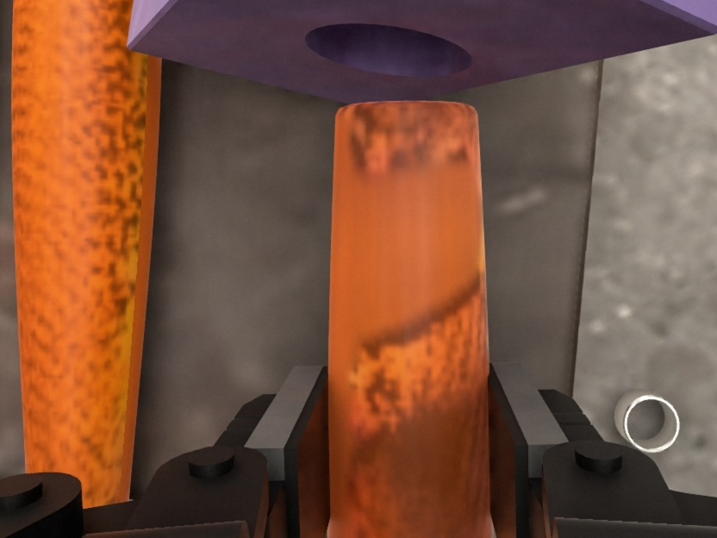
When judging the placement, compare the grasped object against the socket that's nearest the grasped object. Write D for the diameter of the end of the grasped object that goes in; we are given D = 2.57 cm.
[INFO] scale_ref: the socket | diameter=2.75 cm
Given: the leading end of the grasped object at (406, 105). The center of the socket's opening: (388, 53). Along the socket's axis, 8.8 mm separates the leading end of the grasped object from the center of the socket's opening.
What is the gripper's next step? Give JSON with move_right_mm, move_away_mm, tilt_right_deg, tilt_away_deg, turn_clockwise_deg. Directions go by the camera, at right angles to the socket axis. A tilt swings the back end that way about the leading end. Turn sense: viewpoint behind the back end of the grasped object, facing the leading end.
{"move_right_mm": -3.9, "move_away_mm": 2.7, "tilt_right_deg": -8, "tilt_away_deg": -8, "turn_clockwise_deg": 0}
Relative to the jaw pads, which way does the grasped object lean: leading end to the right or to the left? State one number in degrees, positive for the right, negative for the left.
1.0
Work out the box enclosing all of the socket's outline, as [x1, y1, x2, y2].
[304, 23, 472, 76]
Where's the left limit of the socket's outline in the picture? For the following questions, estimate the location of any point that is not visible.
(305, 41)
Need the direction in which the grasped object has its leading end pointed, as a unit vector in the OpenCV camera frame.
[-0.01, -1.00, -0.08]
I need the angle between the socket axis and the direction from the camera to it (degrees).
73.9 deg
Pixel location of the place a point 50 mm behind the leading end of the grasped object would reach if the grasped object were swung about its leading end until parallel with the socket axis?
(366, 421)
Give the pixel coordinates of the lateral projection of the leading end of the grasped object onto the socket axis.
(381, 105)
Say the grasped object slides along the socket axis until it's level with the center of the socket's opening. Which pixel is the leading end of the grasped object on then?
(413, 51)
